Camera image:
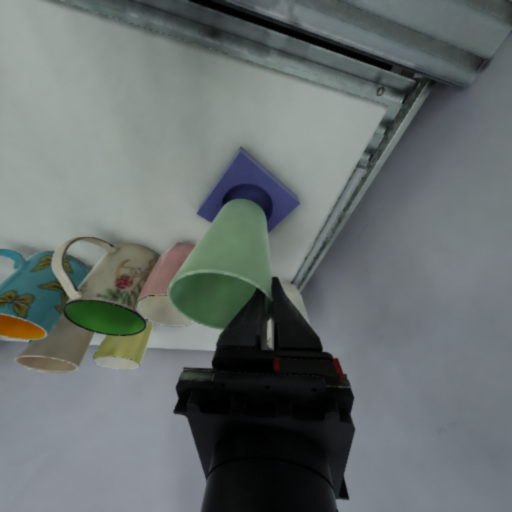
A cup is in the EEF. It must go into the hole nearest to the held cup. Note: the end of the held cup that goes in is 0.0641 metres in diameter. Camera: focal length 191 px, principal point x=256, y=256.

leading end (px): x=243, y=219
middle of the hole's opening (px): x=247, y=209
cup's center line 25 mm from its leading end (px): x=240, y=230
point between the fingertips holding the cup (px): x=270, y=289
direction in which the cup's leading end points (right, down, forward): [0.10, -0.69, 0.72]
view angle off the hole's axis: 30.1°

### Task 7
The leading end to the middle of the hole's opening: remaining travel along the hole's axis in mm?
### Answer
Hard to tell from this far: probably 4 to 31 mm. A closer look would help.
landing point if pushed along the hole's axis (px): x=243, y=214
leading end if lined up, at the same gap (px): x=247, y=213

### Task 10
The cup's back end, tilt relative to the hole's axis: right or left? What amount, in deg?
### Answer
7.4° left

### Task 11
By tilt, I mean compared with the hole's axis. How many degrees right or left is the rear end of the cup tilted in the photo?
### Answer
7.4° left.

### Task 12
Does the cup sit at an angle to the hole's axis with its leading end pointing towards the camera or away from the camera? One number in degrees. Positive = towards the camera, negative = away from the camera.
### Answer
0.5

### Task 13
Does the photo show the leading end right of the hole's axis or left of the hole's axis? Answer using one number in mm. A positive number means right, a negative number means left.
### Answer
-5.0

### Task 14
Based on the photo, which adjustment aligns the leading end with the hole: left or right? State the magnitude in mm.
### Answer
5.0 mm right

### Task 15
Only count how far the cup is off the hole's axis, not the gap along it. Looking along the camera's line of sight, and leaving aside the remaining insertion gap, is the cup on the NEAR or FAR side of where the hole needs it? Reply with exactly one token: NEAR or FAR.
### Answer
FAR

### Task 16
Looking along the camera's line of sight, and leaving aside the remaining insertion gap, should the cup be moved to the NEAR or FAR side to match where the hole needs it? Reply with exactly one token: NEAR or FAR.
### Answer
NEAR
